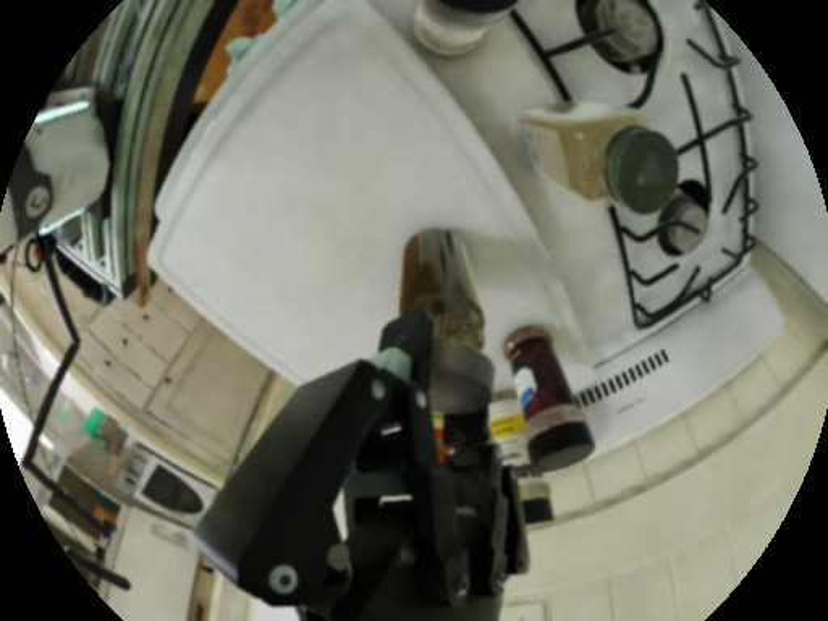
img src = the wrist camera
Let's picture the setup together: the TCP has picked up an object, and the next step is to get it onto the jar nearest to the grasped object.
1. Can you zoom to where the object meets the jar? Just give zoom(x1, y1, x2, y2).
zoom(370, 260, 540, 430)
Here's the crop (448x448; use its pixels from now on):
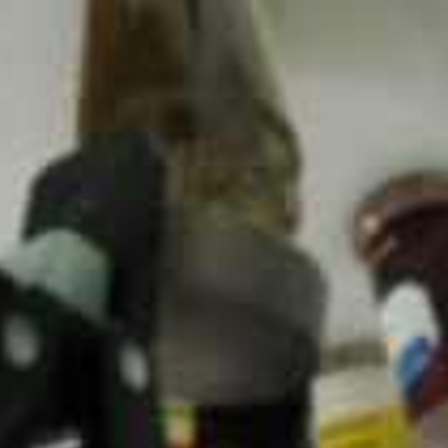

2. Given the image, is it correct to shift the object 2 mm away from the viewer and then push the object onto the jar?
Not yet. That move goes the wrong way. Tilt the object's back end 14.0 degrees to the right and 8.4 degrees toward the viewer, pivoting on its leading end. Move the object 2 mm toward the viewer. Then guide it straight on.

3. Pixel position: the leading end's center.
[196, 282]

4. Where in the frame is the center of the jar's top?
[192, 225]

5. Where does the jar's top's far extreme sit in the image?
[198, 294]

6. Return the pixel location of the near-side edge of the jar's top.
[185, 140]

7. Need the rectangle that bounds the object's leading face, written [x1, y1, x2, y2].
[66, 200, 330, 343]

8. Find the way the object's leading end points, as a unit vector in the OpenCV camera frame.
[0.23, -0.74, 0.63]

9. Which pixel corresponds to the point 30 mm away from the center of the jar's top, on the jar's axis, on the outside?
[204, 368]

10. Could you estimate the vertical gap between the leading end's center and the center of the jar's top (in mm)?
11 mm

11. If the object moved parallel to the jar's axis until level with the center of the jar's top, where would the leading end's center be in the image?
[192, 233]
